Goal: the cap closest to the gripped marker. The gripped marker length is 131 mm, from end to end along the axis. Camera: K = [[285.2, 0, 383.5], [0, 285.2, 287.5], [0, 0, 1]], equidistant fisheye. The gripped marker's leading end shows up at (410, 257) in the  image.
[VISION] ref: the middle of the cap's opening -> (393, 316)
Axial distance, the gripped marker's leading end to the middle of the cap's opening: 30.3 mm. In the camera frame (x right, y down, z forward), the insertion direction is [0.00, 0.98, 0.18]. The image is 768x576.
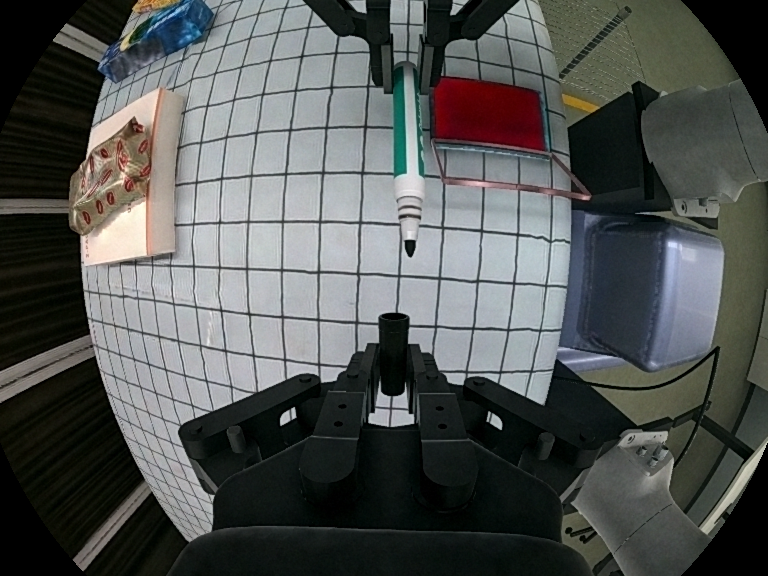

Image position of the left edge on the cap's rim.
(381, 316)
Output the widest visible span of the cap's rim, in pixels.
25 px
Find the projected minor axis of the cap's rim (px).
7 px
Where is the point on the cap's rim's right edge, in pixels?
(406, 316)
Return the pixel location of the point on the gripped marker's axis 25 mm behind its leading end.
(409, 208)
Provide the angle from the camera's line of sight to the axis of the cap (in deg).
74°
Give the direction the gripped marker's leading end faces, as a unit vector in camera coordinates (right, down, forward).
[-0.01, 0.99, -0.11]
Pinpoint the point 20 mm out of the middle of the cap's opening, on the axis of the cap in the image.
(394, 277)
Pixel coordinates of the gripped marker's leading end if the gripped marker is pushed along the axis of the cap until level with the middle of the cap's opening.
(408, 318)
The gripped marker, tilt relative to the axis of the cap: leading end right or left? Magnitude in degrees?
Right, 1°
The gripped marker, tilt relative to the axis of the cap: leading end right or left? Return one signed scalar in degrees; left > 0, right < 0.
-1
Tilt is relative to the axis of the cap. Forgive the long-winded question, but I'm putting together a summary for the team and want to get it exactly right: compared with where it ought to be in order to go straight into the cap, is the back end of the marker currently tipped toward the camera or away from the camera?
Away
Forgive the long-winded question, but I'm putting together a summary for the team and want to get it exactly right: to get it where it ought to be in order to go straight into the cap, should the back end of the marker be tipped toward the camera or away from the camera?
Toward
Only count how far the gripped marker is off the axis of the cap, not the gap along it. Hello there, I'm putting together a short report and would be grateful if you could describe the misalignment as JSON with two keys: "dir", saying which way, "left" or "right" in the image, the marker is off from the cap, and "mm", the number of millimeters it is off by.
{"dir": "right", "mm": 7.6}
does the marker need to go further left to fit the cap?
yes
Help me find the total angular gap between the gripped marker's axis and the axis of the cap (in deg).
16°
